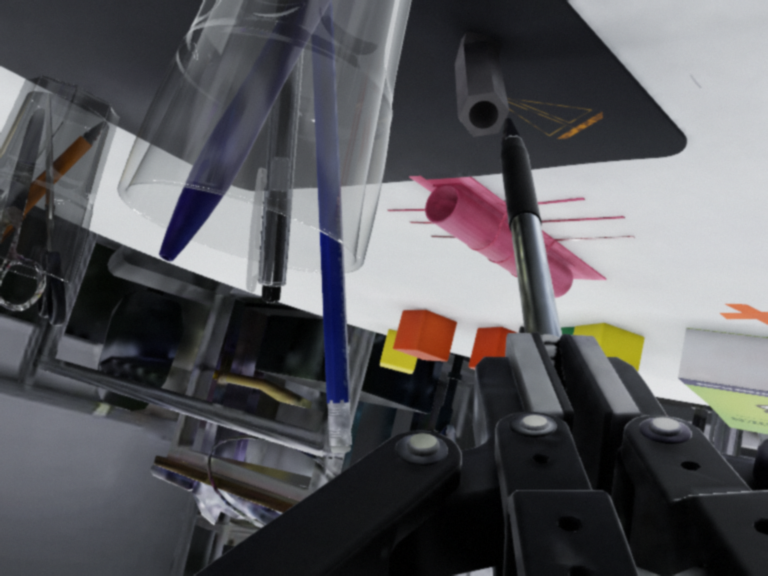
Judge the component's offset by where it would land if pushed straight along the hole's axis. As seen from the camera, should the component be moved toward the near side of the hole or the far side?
far
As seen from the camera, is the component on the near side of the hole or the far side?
near
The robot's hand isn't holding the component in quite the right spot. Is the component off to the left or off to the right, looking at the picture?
It's off to the right.
